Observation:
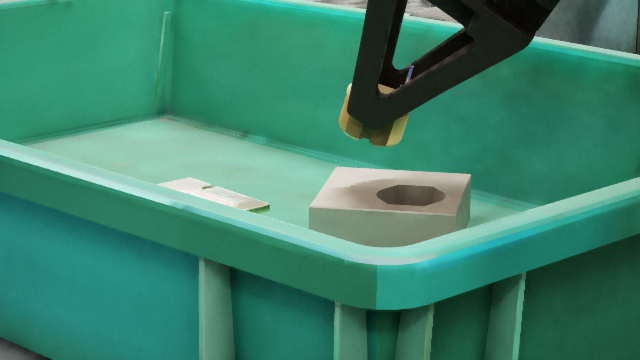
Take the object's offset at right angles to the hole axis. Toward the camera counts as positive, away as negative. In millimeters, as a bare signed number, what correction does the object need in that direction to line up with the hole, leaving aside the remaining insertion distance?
4.1
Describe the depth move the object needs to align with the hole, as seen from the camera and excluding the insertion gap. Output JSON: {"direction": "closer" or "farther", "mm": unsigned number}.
{"direction": "closer", "mm": 4.1}
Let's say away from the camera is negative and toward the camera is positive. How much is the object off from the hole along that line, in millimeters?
-4.1 mm
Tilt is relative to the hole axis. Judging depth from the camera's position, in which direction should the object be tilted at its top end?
Away from the camera's position
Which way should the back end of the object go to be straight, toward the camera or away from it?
Away from the camera, by 6°.
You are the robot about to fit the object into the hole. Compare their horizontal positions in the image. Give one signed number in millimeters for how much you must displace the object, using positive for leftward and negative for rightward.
-17.9 mm
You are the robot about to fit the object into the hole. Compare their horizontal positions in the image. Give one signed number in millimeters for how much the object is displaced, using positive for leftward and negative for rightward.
+17.9 mm
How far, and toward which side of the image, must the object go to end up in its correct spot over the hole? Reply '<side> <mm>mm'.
right 17.9mm
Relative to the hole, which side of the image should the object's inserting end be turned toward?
Right
